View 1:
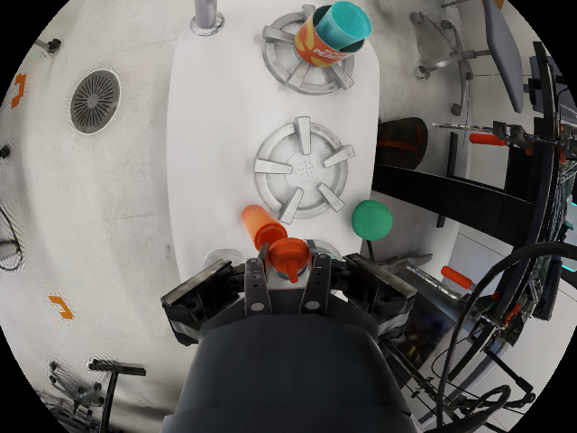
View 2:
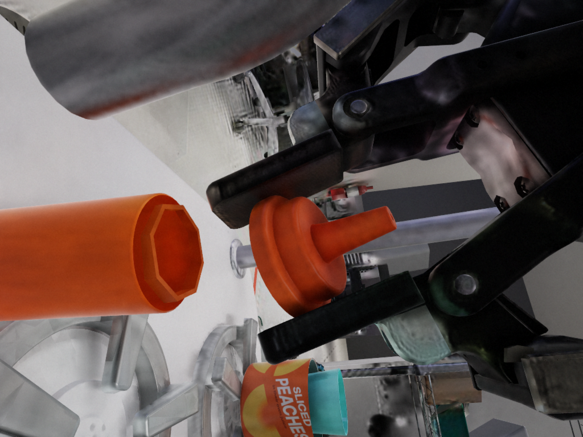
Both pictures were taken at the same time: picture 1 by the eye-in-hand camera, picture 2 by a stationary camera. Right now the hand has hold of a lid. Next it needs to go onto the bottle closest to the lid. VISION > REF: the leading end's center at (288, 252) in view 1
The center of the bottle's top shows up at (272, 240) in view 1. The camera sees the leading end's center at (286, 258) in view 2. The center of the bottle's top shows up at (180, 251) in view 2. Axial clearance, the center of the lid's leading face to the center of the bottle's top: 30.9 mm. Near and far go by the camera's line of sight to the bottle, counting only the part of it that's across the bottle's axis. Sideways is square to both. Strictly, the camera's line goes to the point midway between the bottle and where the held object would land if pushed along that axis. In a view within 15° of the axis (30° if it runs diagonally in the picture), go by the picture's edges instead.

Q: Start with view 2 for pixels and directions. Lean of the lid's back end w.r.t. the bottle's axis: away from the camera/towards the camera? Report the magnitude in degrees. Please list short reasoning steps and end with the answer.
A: If it were straight, the lid would be seen about 77° from end-on
It's seen about 64° from end-on
Its back end leans 77 - 64 = 13° towards the camera, so its leading end points away from the camera
Answer: towards, 13°
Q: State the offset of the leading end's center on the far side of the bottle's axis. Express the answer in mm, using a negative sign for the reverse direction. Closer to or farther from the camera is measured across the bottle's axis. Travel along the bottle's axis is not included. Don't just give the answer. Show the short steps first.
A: View 2: leading end at (286, 258), bottle at (180, 251)
View 1: leading end at (288, 252), bottle at (272, 240)
Let g be the gap along the axis, d the offset away from view 2's camera, and s the offset downward in view 2
s ≈ 6.6 mm
In view 2 it looks 27.3 mm out along the axis: 0.87 g + 0.49 d - 0.02 s = 27.3
In view 1 it looks 15.0 mm out along the axis: 0.48 g - 0.86 d + 0.14 s = 15.0
Solving: g = 31.0 mm, d = 0.9 mm
Answer: 0.9
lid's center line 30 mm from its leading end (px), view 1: (291, 280)
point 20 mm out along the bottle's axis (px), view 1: (277, 250)
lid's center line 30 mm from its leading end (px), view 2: (385, 211)
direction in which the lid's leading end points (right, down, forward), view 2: [-0.82, 0.43, 0.38]
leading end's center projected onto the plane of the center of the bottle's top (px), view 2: (185, 272)
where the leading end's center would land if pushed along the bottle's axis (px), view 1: (278, 237)
